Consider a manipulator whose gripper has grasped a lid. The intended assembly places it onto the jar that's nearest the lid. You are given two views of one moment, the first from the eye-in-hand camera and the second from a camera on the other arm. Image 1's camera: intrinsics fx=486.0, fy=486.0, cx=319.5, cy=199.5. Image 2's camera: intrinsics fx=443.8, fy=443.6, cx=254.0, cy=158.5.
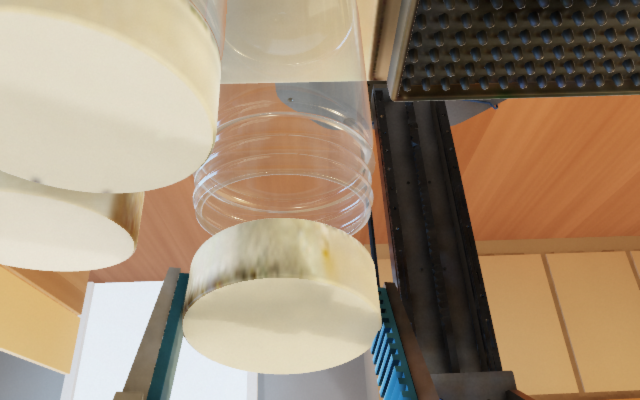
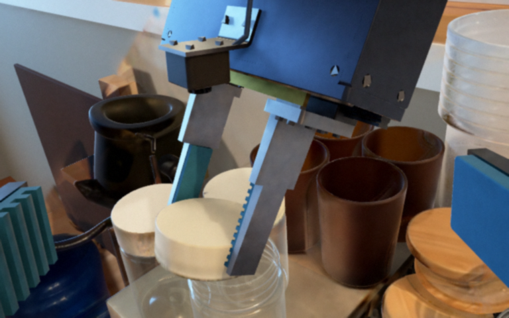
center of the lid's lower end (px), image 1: [283, 277]
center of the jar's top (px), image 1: [284, 217]
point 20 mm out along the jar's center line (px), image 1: [284, 277]
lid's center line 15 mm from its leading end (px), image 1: [282, 317]
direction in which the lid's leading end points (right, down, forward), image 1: [-0.03, -0.73, 0.68]
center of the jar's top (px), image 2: [232, 254]
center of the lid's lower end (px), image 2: [208, 251]
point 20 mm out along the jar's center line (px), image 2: [229, 228]
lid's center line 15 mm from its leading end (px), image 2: [209, 228]
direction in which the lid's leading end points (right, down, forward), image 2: [-0.09, 0.94, 0.32]
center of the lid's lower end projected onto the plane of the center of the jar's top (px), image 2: [211, 268]
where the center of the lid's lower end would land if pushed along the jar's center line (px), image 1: [283, 239]

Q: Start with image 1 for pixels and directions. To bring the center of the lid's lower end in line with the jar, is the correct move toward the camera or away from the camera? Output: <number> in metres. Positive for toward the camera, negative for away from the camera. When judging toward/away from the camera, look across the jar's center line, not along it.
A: +0.0170

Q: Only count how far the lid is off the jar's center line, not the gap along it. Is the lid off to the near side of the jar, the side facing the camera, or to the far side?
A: far

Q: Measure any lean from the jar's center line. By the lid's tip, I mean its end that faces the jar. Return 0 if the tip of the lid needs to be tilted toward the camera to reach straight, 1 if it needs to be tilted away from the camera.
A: 0

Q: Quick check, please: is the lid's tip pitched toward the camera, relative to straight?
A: No

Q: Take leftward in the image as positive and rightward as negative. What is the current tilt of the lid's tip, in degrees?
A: -2°

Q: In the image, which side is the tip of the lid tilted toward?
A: Right

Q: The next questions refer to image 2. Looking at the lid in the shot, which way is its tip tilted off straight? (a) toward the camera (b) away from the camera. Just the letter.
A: a

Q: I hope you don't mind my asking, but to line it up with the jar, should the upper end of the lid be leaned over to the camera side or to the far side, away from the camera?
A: Camera side
